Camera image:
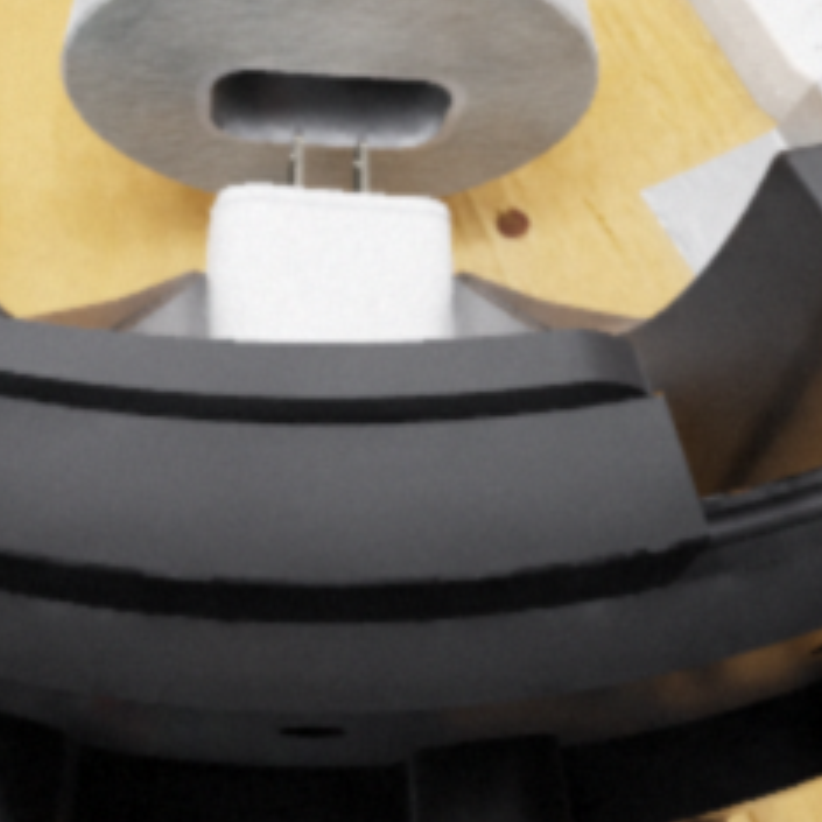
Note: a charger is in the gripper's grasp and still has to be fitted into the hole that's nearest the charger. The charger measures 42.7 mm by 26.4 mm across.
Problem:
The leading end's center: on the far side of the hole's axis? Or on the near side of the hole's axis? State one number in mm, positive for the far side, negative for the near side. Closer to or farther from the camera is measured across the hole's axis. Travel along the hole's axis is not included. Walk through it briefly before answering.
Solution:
Leading end at (328, 140), hole at (329, 112)
Gap along the axis ≈ 2.1 mm
Pushed straight in, it lands at (328, 131)
Its miss has a component of 18.3 px to the far side
Scale that way ≈ 2.35 px/mm
Offset = 18.3 / 2.35 = 7.8 mm
Answer: +7.8

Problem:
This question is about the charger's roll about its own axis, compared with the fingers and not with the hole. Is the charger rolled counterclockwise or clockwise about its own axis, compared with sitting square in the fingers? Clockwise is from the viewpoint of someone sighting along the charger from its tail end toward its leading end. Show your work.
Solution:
Across its leading end, its midline runs from (292, 136) to (363, 143)
Square in the fingers, that would run from (292, 139) to (365, 140)
So it's rolled about 13° clockwise
Answer: clockwise

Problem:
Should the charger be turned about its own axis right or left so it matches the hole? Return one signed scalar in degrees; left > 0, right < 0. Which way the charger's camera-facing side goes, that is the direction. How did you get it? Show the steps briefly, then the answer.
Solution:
Across its leading end, its midline runs from (292, 136) to (363, 143)
Matched to the hole, that would run from (292, 138) to (364, 141)
So it's rolled about 8° right
Answer: +8

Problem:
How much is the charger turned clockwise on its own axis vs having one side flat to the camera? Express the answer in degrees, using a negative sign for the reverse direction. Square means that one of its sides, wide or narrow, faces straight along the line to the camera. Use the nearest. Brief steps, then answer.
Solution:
Across its leading end, its midline runs from (292, 136) to (363, 143)
Square to the camera, that would run from (292, 139) to (365, 140)
So it's rolled about 14° clockwise
Answer: +14

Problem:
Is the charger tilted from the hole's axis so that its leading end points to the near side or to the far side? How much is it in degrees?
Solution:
1 degree to the near side
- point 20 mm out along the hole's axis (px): (328, 208)
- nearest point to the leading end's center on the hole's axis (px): (329, 122)
